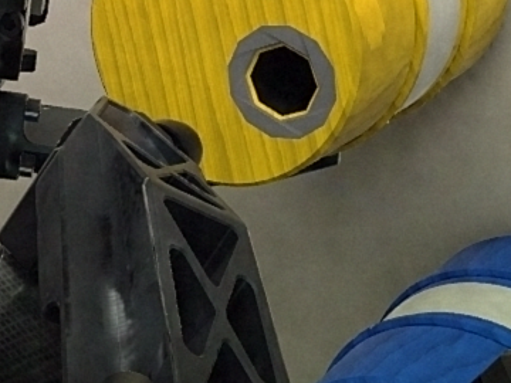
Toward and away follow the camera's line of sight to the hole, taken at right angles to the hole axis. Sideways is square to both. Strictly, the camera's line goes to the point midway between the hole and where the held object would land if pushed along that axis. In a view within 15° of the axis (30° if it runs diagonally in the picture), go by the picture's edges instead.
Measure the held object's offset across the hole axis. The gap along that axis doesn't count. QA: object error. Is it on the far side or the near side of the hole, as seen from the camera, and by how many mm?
Far side, 6.7 mm

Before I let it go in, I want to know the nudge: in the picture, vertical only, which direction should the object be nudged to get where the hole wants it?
Up

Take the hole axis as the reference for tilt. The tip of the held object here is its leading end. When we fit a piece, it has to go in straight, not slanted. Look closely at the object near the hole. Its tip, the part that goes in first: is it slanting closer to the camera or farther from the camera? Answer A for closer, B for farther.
B

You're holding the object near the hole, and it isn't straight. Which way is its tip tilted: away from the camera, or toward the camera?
away
